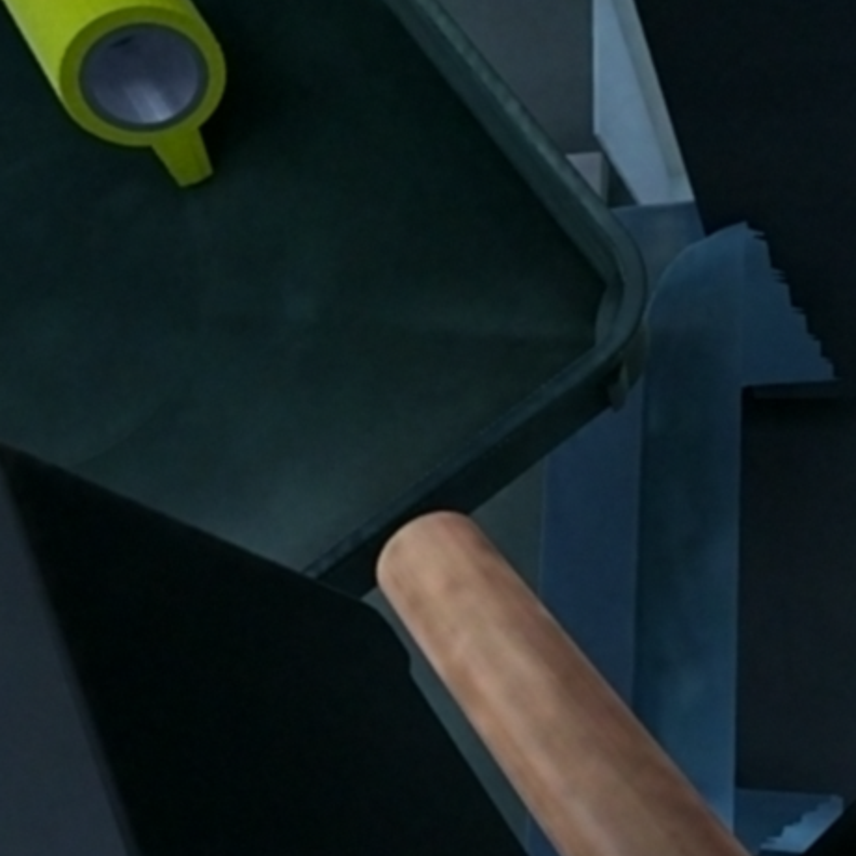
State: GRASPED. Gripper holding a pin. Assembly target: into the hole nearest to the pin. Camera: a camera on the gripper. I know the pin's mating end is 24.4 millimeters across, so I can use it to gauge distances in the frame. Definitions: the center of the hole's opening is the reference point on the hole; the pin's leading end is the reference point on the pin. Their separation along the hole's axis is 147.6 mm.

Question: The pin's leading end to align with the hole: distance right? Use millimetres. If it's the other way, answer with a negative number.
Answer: 1.9
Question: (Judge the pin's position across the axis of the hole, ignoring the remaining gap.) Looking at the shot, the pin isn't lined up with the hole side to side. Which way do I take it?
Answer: Right
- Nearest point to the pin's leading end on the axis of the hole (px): (432, 545)
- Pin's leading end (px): (425, 551)
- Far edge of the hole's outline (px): (169, 117)
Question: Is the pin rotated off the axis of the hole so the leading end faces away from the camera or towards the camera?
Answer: Away
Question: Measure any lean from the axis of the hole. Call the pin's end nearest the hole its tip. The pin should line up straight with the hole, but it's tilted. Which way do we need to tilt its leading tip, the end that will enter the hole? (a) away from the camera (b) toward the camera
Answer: b
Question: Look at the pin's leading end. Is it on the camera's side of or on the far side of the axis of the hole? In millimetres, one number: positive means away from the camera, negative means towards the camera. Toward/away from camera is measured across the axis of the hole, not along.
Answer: 1.5
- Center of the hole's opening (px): (146, 80)
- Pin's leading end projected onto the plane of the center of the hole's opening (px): (142, 88)
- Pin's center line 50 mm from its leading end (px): (549, 716)
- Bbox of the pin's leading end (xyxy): [374, 507, 473, 593]
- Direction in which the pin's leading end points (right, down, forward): [-0.58, -0.61, 0.54]
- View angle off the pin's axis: 50°
